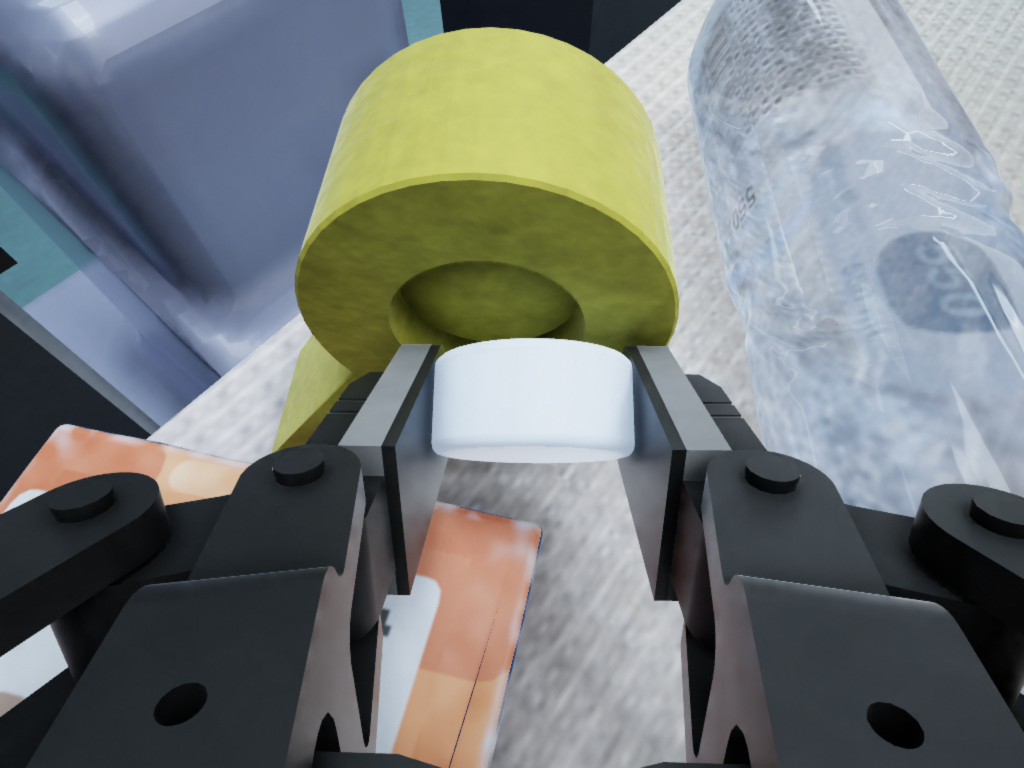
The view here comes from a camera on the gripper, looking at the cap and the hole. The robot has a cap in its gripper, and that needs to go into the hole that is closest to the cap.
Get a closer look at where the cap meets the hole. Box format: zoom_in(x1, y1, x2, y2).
zoom_in(270, 0, 850, 580)
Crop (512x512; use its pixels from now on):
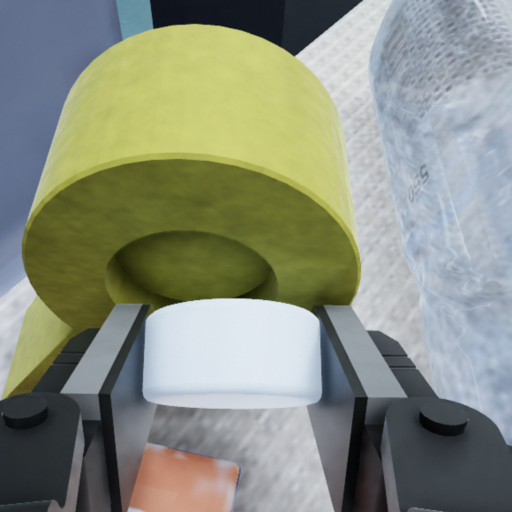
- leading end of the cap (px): (232, 321)
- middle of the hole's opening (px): (191, 290)
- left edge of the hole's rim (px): (105, 285)
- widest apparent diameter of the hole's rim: 174 px
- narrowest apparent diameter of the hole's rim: 104 px
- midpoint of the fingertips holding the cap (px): (231, 364)
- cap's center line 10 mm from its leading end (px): (231, 374)
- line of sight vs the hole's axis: 54 degrees
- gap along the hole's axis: 6.4 mm
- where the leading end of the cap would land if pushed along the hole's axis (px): (232, 292)
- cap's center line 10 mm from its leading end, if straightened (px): (230, 368)

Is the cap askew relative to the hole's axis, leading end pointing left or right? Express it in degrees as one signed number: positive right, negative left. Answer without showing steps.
-3

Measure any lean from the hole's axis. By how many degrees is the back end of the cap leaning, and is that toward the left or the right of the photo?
3°, toward the right.

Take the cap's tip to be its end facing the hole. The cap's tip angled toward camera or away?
toward

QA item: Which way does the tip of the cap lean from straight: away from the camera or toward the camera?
The tip leans 19° toward the camera.
